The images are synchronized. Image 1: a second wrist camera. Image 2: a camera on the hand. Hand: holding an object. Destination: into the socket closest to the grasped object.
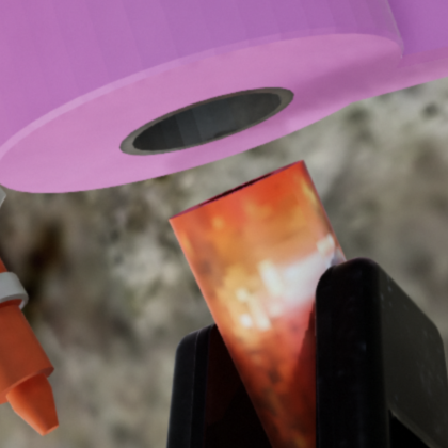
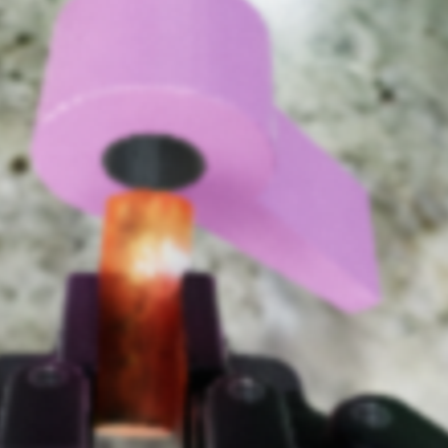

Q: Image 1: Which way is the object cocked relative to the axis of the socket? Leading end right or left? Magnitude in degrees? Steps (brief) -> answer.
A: Leading end at (236, 189)
20 mm back along its center line: (299, 330)
If it were straight, that would be at (286, 340)
The difference has a component of 15.6 px right
At about 7.94 px/mm, that's 15.6 / 7.94 = 2.0 mm
Its rear end leans asin(2.0 / 20) = 6° that way, so its leading end points left
Final answer: left, 6°
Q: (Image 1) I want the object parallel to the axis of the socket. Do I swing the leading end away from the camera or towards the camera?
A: away
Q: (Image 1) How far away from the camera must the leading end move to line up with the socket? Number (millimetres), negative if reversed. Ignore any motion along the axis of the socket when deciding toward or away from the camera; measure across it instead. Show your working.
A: Image 1: leading end at (236, 189), socket at (208, 123)
Image 2: leading end at (149, 206), socket at (153, 163)
Let g be the gap along the axis, d the offset away from image 1's camera, and s the offset to the right in image 1
s ≈ 0.8 mm
In image 1 it looks 9.1 mm out along the axis: 0.97 g + 0.23 d = 9.1
In image 2 it looks -0.2 mm across the axis (right is positive): -0.49 d + 0.87 s = -0.2
Solving: g = 8.9 mm, d = 1.8 mm
Final answer: -1.8
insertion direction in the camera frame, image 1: [-0.33, -0.93, 0.15]
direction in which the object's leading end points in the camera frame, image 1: [-0.40, -0.92, -0.04]
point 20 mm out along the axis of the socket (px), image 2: (147, 252)
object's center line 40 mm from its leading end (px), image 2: (133, 426)
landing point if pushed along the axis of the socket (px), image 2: (152, 168)
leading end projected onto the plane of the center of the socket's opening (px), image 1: (215, 124)
